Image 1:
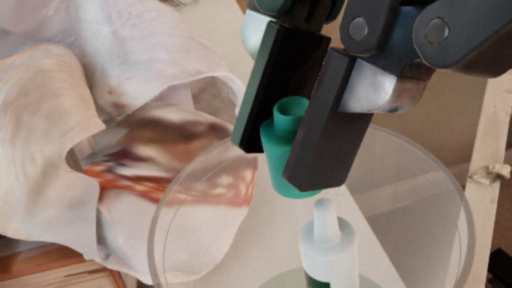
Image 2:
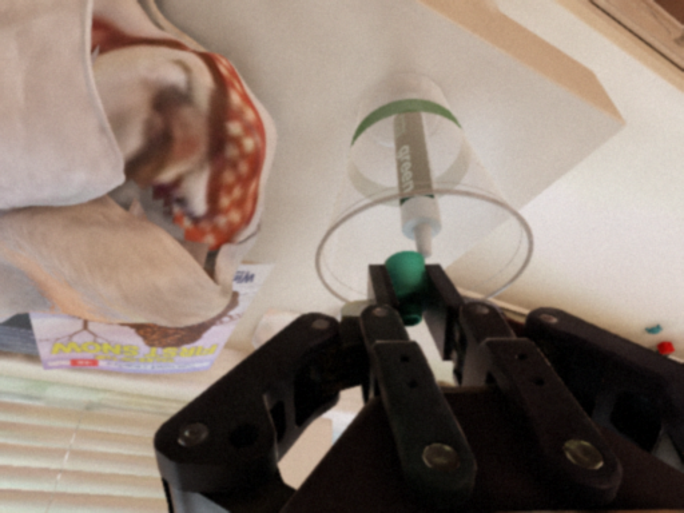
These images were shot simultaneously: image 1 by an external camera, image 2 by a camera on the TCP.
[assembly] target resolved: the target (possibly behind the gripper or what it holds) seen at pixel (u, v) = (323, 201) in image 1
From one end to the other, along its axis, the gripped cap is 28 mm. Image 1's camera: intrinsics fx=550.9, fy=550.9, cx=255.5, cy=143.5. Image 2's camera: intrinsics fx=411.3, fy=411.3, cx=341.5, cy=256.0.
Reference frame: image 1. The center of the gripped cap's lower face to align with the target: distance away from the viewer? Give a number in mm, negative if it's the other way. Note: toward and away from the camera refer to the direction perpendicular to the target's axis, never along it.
-7.2
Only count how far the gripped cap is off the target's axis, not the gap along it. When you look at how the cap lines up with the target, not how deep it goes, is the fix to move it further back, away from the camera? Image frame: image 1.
No
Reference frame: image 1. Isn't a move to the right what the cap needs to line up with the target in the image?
Yes
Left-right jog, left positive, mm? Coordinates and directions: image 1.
-6.2 mm
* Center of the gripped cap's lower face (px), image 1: (301, 179)
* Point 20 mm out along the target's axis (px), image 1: (319, 150)
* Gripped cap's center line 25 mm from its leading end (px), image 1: (293, 113)
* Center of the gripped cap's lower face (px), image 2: (403, 262)
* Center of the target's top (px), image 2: (425, 257)
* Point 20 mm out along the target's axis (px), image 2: (430, 298)
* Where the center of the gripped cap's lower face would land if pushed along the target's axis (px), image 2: (403, 256)
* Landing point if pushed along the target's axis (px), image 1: (301, 186)
